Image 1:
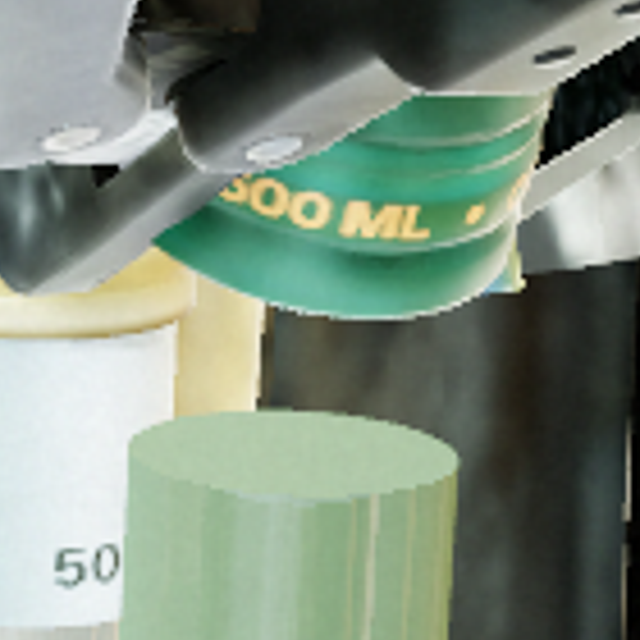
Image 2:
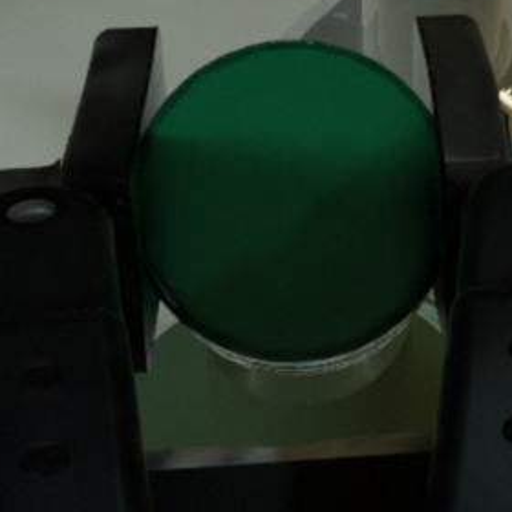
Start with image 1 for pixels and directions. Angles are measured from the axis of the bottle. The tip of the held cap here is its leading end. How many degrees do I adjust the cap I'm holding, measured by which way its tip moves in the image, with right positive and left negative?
11°
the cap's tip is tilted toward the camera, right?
no
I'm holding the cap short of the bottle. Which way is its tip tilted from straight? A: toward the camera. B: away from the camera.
B
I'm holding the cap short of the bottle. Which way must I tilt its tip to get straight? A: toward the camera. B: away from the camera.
A
